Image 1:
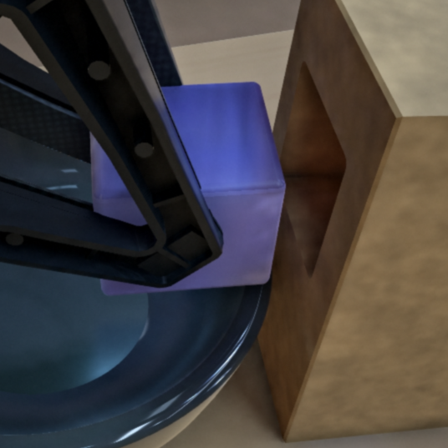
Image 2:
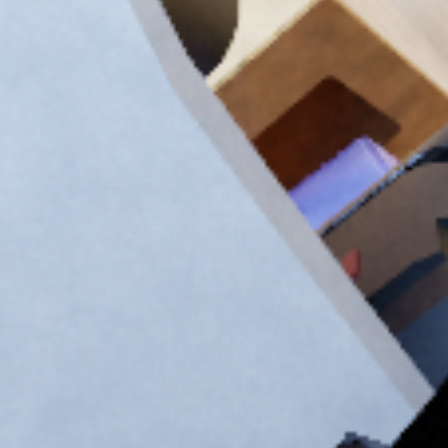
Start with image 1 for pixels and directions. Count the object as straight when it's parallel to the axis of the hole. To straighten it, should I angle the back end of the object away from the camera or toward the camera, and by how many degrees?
Toward the camera, 4 degrees
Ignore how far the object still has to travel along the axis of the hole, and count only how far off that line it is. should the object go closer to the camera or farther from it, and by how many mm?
closer to the camera, 5 mm
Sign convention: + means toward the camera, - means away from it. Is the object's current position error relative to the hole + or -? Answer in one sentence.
The error is -.
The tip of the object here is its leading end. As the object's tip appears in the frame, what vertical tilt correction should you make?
Tip tilted down
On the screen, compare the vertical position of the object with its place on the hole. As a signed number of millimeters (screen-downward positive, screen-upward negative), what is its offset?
+2 mm
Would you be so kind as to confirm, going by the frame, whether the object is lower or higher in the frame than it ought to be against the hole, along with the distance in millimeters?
Lower, 2 mm
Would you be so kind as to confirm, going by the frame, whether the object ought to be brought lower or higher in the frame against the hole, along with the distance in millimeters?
Higher, 2 mm
